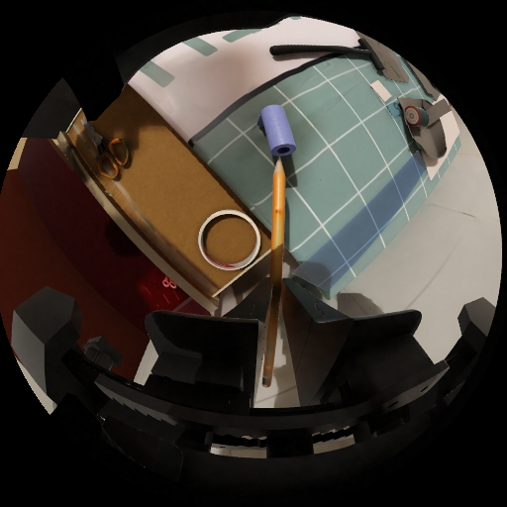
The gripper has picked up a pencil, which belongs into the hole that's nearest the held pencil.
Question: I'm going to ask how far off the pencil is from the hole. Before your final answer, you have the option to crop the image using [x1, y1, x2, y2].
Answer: [210, 130, 310, 230]
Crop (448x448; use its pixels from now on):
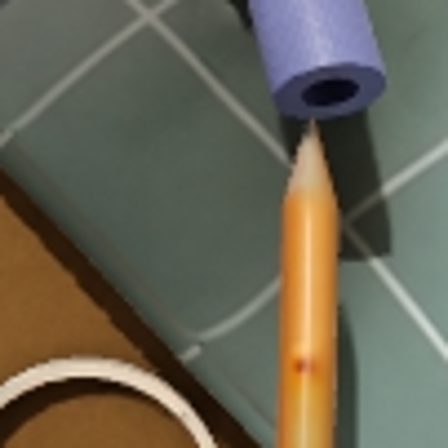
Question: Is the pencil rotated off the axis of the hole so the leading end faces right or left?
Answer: right
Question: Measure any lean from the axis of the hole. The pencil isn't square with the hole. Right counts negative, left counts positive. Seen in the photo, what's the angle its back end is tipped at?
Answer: 11.8°
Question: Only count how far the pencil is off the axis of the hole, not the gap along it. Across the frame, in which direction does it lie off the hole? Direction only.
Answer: left
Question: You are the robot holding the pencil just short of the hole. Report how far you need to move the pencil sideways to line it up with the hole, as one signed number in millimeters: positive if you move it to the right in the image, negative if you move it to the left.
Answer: +4 mm
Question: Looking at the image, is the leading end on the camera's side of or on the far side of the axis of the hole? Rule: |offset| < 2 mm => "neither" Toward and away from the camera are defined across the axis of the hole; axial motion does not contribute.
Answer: camera's side
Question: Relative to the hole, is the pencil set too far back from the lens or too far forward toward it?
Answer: Too far forward toward the lens, 4 mm.
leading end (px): [310, 116]
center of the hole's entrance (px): [330, 92]
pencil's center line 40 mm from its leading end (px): [306, 388]
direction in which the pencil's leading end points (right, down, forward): [0.04, -1.00, -0.09]
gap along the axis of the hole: 5 mm
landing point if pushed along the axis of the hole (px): [302, 86]
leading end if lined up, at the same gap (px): [338, 122]
